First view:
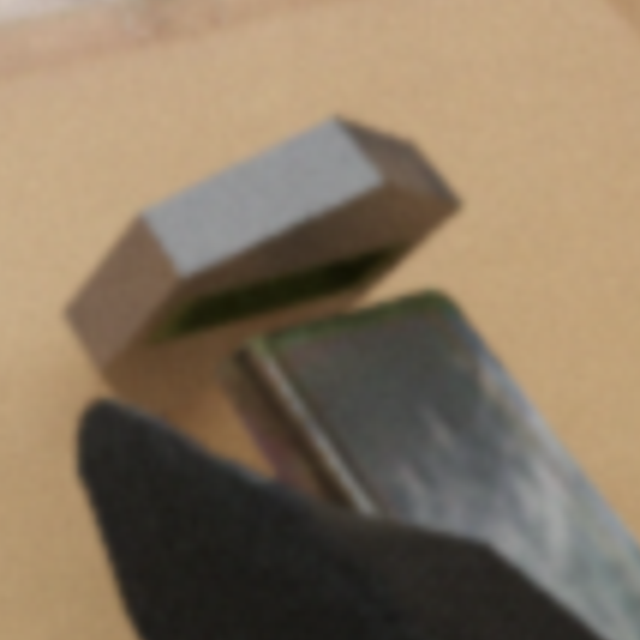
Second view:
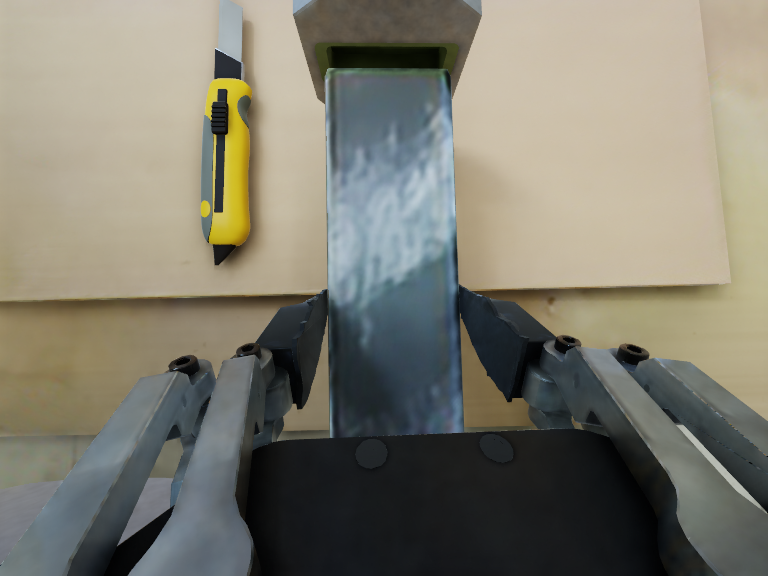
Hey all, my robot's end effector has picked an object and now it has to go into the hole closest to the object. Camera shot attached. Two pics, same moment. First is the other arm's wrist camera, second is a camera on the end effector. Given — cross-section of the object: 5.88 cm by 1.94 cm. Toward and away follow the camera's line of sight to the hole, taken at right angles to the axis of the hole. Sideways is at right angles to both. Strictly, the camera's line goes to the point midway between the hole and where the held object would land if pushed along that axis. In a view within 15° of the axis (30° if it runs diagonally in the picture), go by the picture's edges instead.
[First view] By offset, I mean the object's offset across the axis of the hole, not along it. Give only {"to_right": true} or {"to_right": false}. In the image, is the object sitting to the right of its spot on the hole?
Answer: {"to_right": true}
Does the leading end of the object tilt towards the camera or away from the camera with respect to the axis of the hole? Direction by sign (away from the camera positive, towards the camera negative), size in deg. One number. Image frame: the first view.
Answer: -1
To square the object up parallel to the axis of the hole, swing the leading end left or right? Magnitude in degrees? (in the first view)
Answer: 0°
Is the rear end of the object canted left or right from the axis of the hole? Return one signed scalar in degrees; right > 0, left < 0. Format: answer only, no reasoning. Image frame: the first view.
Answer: 0
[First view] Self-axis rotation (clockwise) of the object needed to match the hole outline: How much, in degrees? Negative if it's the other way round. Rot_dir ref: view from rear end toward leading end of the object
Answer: -1
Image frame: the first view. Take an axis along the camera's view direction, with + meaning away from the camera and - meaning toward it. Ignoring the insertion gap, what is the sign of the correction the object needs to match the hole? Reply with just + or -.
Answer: +
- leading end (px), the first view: (324, 327)
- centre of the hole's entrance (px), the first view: (276, 294)
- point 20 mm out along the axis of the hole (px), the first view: (322, 359)
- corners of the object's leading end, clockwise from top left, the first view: (211, 370), (247, 336), (438, 284), (395, 319)
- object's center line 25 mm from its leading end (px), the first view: (385, 414)
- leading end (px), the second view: (387, 80)
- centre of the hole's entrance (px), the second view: (386, 65)
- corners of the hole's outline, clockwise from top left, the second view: (325, 46), (448, 46), (439, 81), (332, 81)
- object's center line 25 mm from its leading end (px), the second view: (388, 130)
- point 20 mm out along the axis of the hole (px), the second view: (387, 101)
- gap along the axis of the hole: 0.0145 m
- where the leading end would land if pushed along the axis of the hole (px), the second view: (386, 53)
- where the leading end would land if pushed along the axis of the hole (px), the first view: (290, 280)
